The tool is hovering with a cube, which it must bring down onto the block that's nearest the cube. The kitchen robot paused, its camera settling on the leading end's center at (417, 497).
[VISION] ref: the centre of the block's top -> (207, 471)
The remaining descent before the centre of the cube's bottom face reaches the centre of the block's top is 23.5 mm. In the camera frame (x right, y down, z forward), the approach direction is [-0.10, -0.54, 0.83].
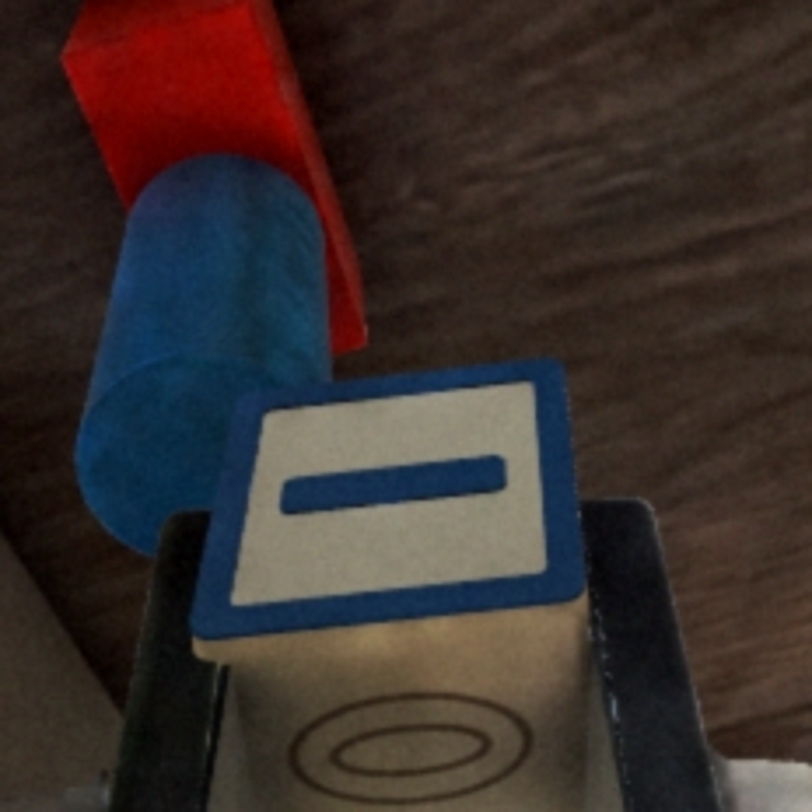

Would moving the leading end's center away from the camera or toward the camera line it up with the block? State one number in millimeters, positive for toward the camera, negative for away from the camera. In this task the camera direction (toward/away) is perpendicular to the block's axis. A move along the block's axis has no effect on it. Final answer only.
-13.0

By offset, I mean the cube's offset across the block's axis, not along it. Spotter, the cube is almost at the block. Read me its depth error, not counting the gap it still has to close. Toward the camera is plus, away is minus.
+13.0 mm

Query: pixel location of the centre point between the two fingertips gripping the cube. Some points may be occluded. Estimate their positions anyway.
(409, 572)

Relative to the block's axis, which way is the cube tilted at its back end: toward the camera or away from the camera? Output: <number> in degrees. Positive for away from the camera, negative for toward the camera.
+7

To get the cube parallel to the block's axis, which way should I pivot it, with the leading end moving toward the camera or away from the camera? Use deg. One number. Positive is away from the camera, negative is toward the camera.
+7

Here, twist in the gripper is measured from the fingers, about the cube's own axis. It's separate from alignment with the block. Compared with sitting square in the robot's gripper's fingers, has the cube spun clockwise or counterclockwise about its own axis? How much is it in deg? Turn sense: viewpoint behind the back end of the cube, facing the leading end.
5 degrees counterclockwise

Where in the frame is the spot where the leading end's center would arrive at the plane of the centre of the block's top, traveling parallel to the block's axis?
(401, 371)

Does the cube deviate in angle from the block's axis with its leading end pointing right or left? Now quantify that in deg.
3 degrees right

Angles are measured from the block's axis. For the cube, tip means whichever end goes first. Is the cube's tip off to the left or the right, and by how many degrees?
The right, 3°

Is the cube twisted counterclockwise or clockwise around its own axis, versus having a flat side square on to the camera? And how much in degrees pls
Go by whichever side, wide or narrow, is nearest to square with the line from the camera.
5 degrees counterclockwise

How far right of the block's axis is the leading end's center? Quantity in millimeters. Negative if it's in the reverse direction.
+21.8

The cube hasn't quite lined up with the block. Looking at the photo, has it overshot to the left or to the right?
It has overshot to the right.

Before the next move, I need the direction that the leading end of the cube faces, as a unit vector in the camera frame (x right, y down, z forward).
[-0.04, -0.64, 0.77]

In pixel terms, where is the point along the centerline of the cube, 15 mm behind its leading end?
(420, 614)

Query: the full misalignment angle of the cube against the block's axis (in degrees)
8
